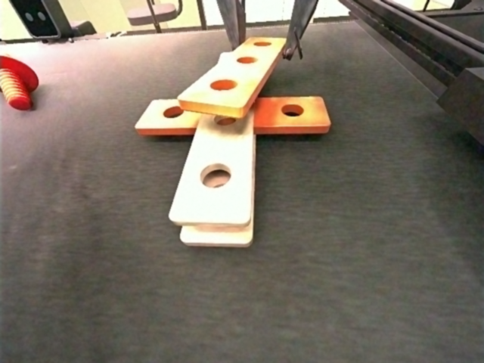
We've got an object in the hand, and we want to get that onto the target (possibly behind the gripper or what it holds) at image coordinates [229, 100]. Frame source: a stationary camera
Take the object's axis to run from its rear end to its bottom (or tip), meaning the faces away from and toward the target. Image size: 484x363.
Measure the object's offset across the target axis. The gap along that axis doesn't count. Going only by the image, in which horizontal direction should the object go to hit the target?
Leftward
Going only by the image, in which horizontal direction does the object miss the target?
Rightward
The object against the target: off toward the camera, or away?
away
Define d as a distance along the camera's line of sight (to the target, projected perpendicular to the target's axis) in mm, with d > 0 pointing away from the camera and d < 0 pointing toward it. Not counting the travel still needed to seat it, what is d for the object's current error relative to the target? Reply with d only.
19
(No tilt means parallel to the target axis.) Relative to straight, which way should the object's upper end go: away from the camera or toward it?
Its upper end should go toward the camera.
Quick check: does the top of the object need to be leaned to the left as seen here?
Yes.
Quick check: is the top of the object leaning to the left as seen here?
No.
